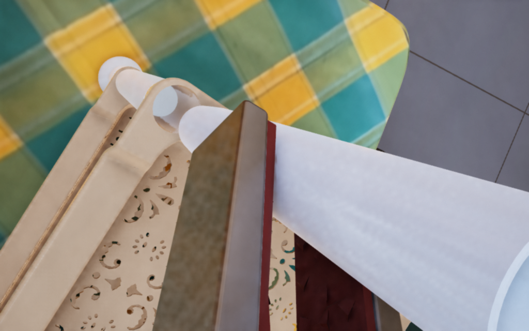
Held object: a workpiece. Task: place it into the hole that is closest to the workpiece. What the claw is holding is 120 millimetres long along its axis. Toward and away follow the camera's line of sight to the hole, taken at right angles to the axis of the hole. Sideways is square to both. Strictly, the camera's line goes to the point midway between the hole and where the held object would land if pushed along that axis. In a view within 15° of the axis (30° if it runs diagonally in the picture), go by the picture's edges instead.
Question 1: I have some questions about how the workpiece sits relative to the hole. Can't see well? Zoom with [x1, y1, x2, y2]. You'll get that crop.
[130, 50, 280, 200]
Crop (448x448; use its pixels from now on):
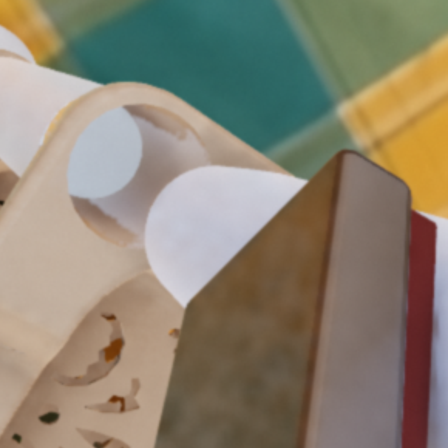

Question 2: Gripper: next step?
Shift the workpiece 1.5 mm toward the top of the picture and 7.0 mm nearer to the camera. Then guide it straight in.

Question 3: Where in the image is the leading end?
(213, 236)

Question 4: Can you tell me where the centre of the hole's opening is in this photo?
(140, 177)

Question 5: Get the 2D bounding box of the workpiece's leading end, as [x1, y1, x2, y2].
[143, 165, 281, 305]

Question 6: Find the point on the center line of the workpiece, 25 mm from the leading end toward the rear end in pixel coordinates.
(286, 272)

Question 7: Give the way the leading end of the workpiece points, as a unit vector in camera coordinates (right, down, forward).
[-0.39, -0.20, 0.90]

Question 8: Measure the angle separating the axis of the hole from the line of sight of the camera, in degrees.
14°

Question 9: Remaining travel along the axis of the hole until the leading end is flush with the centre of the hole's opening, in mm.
Hard to tell when looking along the axis: about 1 to 18 mm. A side view would help.

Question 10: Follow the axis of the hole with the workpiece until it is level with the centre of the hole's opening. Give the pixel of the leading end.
(186, 219)

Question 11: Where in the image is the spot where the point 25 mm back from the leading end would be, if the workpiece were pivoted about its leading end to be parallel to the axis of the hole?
(286, 280)

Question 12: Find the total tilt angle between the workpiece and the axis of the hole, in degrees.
2°
